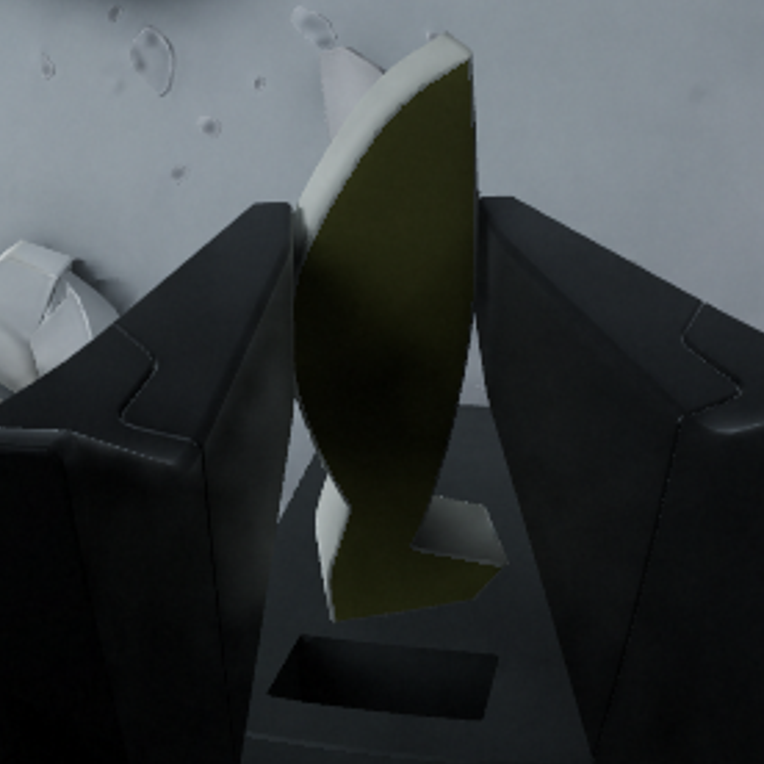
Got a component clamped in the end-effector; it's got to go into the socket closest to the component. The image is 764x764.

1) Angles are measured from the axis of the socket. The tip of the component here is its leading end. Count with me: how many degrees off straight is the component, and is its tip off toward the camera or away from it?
2 degrees, away from the camera.
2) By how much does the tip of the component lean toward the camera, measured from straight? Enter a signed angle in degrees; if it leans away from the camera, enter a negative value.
-2°
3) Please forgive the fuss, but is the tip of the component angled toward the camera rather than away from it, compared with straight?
No
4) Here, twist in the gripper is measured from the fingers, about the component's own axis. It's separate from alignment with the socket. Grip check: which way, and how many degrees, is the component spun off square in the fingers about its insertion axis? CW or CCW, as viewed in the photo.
CCW 8°
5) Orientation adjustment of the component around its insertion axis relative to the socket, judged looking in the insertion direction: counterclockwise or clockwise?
clockwise
